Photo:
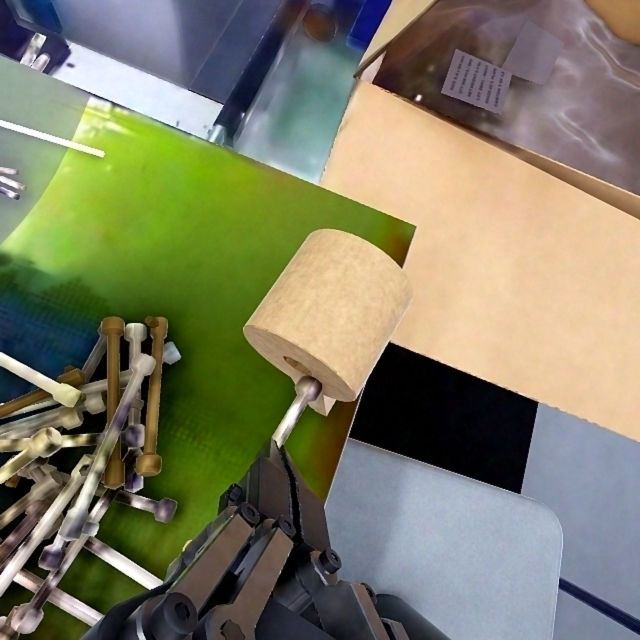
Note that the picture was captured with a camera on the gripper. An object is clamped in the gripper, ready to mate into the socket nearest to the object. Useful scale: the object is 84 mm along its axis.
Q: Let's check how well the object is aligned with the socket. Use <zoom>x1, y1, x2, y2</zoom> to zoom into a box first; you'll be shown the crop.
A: <zoom>270, 340, 400, 470</zoom>
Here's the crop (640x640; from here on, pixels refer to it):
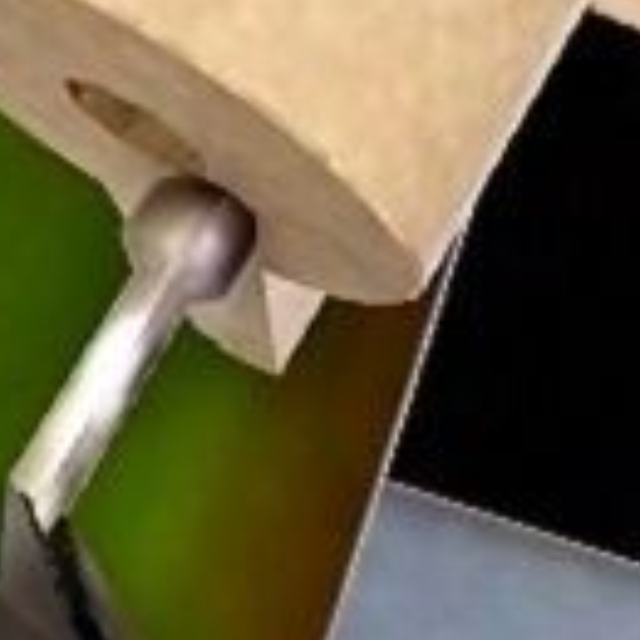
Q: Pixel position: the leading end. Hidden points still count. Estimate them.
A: x=214, y=199
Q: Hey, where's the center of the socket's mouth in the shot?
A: x=136, y=128
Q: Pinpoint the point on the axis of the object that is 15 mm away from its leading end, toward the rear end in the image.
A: x=126, y=347
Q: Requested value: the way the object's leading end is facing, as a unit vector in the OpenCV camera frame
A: [0.49, -0.78, 0.40]
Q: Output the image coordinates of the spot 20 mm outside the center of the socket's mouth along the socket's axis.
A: x=9, y=327
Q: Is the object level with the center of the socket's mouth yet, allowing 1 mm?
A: yes
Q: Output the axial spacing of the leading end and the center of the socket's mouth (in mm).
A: 1
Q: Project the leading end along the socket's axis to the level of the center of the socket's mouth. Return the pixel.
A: x=219, y=192
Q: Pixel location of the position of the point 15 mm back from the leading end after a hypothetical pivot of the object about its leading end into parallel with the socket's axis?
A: x=123, y=347
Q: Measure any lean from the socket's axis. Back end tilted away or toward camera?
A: toward
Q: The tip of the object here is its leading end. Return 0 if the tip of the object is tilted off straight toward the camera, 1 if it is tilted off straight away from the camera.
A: 1
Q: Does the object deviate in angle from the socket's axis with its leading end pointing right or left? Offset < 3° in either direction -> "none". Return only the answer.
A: none
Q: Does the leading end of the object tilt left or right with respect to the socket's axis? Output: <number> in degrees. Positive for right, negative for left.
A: -1
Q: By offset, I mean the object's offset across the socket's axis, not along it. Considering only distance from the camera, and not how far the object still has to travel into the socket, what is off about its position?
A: It is too far from the camera
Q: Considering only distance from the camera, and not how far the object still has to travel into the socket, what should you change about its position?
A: Move it closer to the camera
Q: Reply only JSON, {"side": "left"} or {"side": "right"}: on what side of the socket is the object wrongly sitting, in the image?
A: {"side": "right"}
